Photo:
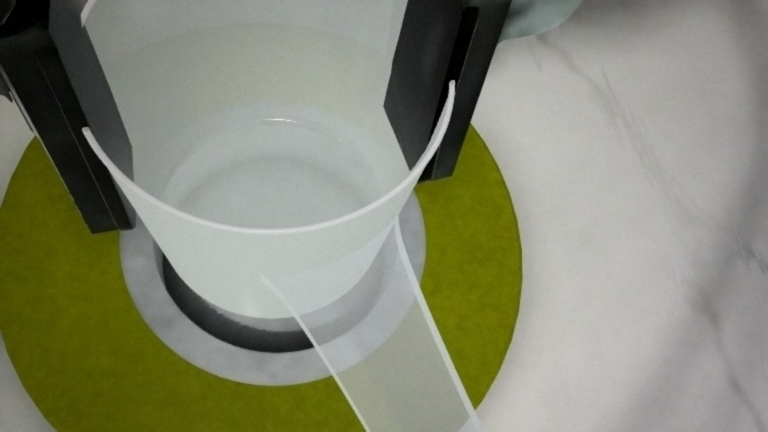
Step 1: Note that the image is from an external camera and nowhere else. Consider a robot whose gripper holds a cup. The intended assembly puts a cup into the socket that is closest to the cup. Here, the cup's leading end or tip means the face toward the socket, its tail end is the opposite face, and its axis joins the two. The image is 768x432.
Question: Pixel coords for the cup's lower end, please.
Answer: (274, 211)
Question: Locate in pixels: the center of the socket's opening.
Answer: (280, 231)
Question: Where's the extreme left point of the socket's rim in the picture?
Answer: (154, 216)
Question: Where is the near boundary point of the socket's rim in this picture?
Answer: (266, 352)
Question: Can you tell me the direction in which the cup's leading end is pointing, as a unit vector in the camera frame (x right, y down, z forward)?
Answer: [-0.15, 0.39, 0.91]
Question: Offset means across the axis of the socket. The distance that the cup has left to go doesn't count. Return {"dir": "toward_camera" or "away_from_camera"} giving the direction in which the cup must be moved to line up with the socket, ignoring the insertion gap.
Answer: {"dir": "toward_camera"}
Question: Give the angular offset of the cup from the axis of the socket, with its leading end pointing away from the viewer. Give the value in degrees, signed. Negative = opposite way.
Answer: -0.5
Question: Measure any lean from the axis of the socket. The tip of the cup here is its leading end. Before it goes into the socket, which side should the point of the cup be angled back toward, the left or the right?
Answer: It should be angled back toward the left.
